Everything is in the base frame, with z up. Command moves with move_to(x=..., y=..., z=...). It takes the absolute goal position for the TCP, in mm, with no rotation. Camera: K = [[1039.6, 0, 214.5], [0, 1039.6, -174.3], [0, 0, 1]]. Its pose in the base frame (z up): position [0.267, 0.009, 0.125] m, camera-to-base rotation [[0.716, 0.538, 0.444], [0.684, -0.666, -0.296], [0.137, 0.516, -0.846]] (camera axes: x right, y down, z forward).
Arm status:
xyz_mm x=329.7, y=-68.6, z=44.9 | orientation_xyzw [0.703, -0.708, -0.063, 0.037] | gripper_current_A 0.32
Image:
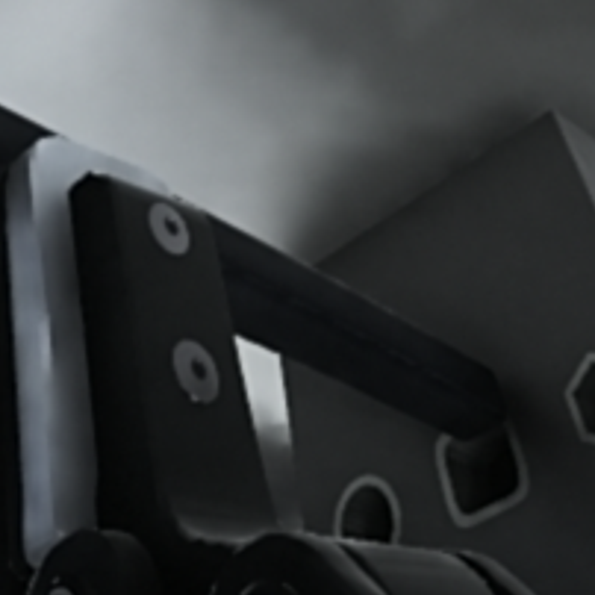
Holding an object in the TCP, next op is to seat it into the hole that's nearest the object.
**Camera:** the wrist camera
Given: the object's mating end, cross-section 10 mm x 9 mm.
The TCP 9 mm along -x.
move_to(x=320.7, y=-68.6, z=44.9)
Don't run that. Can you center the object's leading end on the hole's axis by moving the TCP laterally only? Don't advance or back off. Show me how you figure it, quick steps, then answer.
Now at x=329.7, y=-68.6, z=44.9
Move by x=0.0, y=-3.7, z=6.8
x: 329.7 + 0.0 = 329.7
y: -68.6 - 3.7 = -72.3
z: 44.9 + 6.8 = 51.7
Final answer: move_to(x=329.7, y=-72.3, z=51.7)
